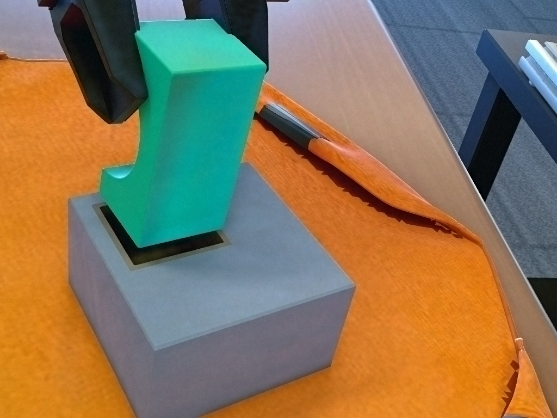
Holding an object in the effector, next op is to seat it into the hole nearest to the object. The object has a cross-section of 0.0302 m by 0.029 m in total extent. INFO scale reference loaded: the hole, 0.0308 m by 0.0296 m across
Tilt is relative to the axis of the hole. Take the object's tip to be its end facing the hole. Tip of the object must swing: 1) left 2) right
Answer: 2
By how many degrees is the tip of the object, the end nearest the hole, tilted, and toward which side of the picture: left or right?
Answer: 5° to the left
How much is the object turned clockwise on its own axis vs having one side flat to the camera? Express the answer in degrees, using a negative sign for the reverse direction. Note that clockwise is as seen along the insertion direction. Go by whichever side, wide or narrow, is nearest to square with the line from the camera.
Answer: -35
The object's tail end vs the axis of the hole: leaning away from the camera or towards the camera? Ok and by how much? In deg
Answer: Away, 1 degree
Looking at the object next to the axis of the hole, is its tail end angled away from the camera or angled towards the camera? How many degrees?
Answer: Away, 1 degree
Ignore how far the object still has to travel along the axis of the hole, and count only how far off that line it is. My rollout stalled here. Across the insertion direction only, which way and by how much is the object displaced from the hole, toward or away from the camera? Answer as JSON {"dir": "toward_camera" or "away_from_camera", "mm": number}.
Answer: {"dir": "away_from_camera", "mm": 1.9}
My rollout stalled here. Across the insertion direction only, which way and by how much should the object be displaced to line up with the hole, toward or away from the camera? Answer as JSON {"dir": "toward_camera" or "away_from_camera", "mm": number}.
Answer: {"dir": "toward_camera", "mm": 1.9}
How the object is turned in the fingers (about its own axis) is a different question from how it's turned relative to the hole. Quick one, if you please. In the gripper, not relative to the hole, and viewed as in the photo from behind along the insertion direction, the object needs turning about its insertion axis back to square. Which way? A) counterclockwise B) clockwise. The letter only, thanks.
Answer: B
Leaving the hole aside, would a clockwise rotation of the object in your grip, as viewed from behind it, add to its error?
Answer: No
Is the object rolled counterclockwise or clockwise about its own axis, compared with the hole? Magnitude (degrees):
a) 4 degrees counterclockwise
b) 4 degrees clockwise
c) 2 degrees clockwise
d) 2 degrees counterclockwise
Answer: a
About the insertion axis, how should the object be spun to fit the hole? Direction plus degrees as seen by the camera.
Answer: CW 4°
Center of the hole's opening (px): (161, 224)
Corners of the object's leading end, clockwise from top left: (98, 192), (179, 178), (222, 230), (138, 249)
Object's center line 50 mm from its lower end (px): (189, 75)
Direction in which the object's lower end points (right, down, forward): [-0.25, 0.78, 0.58]
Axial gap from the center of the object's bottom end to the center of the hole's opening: 3.9 mm
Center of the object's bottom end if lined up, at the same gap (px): (162, 215)
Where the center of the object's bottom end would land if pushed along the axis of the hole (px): (159, 220)
